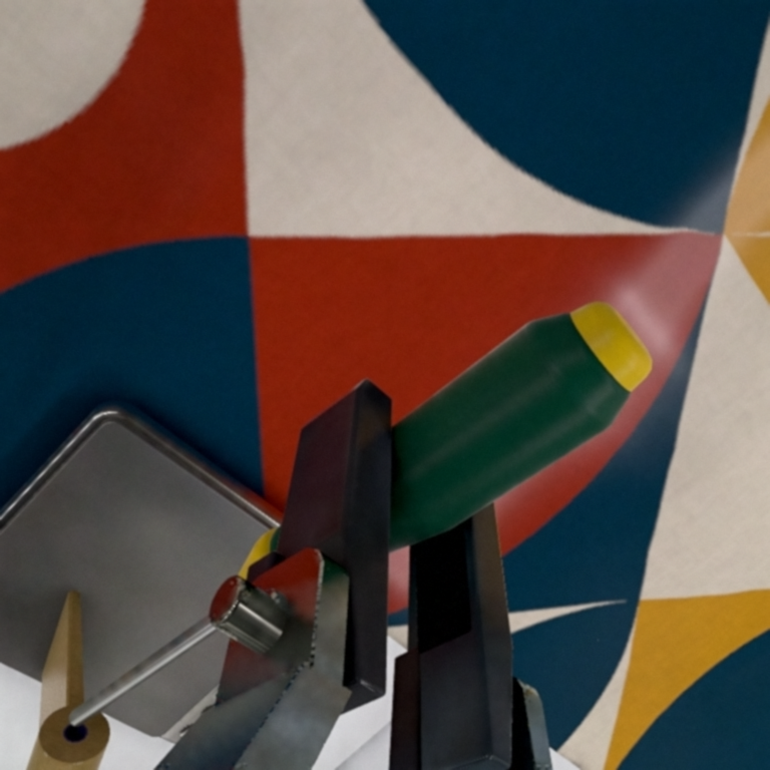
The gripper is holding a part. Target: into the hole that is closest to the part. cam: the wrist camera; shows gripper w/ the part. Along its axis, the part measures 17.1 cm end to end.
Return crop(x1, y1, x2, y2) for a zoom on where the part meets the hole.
crop(0, 590, 160, 750)
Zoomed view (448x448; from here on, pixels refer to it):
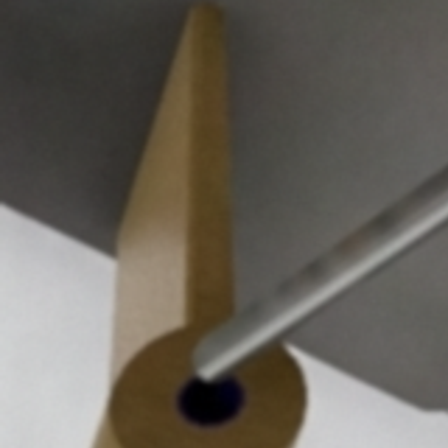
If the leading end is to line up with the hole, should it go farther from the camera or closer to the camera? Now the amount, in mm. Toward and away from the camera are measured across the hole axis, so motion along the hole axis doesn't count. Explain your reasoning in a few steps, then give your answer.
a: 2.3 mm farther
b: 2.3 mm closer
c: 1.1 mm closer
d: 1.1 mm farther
Leading end at [210, 361], hole at [211, 399]
Gap along the axis ≈ 6.1 mm
Pushed straight in, it lands at [194, 406]
Its miss has a component of 10.4 px closer to the camera
Scale that way ≈ 9.5 px/mm
Offset = 10.4 / 9.5 = 1.1 mm
Final answer: d
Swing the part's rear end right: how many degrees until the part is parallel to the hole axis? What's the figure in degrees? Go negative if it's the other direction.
-21
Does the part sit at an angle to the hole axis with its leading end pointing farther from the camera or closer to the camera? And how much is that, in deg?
Farther, 16°
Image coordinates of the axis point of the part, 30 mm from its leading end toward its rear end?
[386, 238]
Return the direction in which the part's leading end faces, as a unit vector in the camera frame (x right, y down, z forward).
[-0.72, 0.57, 0.40]
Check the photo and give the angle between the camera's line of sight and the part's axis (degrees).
32°
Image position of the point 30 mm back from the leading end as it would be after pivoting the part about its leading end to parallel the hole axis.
[294, 123]
